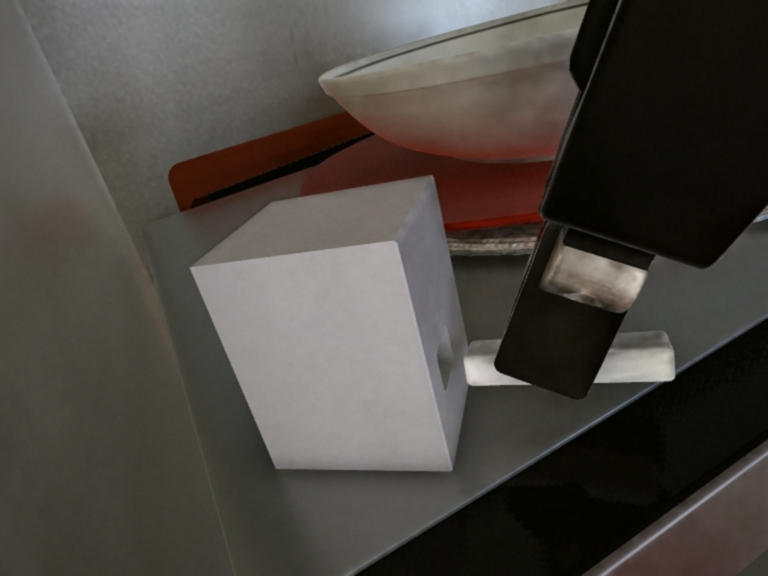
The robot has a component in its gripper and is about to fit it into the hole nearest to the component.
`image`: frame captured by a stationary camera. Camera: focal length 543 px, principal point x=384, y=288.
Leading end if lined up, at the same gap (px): x=465, y=355
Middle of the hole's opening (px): x=445, y=356
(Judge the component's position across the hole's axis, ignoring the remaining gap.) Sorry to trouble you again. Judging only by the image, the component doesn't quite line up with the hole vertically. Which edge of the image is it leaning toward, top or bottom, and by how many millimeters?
Bottom, 1.9 mm
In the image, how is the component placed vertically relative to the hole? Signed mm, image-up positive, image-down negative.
-1.9 mm
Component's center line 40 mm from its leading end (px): x=635, y=356
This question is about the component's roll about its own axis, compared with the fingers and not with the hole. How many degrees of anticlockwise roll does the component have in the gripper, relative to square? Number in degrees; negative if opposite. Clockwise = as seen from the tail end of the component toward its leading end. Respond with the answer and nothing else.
-2.0
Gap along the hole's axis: 5.1 mm
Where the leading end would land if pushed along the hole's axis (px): x=449, y=363
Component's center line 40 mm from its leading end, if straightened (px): x=634, y=354
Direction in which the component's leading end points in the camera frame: [-0.93, 0.09, 0.35]
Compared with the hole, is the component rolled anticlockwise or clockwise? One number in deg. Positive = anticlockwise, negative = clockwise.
-10.2
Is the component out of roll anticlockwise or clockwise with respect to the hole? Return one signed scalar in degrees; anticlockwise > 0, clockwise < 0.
-10.2
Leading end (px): x=468, y=362
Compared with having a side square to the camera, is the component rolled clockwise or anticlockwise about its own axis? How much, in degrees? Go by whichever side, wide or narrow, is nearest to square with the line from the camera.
Anticlockwise, 24.9°
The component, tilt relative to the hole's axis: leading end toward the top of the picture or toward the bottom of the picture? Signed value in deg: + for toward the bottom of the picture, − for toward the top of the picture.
-0.7
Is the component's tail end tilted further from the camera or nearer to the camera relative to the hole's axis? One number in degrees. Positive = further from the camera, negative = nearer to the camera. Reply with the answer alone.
-1.6
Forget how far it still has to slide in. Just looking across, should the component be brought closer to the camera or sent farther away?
closer
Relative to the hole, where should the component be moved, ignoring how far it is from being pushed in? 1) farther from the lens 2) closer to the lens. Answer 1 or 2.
2
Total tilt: 1.7°
